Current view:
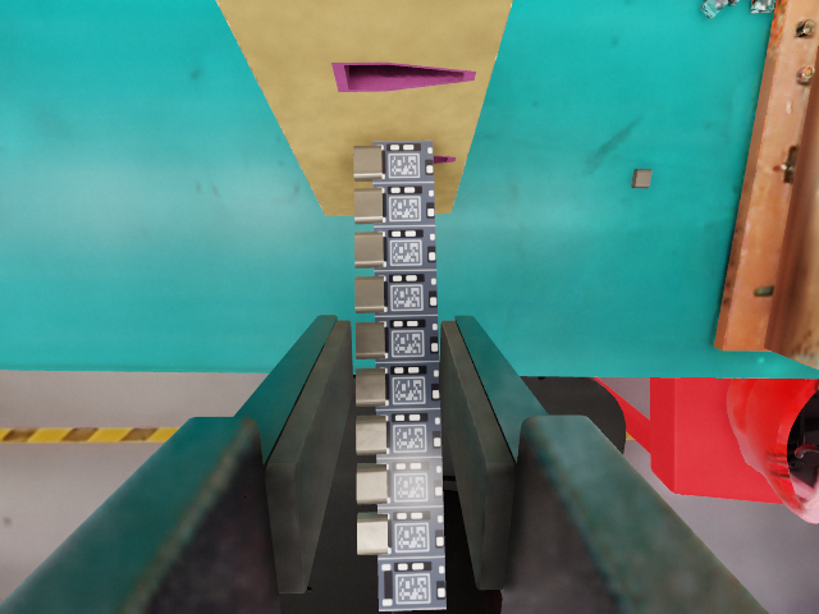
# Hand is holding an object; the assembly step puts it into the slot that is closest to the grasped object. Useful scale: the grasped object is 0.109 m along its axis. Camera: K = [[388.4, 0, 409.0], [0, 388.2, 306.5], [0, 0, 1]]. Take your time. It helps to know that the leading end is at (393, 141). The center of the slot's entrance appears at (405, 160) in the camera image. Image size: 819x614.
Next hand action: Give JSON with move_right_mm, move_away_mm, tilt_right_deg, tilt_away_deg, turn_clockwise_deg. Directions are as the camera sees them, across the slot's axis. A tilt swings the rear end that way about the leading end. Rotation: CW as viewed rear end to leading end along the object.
{"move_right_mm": 2.9, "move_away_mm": 9.8, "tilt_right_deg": 0, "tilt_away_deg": -4, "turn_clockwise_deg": 0}
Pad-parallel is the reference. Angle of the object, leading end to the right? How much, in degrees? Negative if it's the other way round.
-2
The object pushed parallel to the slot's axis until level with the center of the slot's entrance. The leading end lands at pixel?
(393, 139)
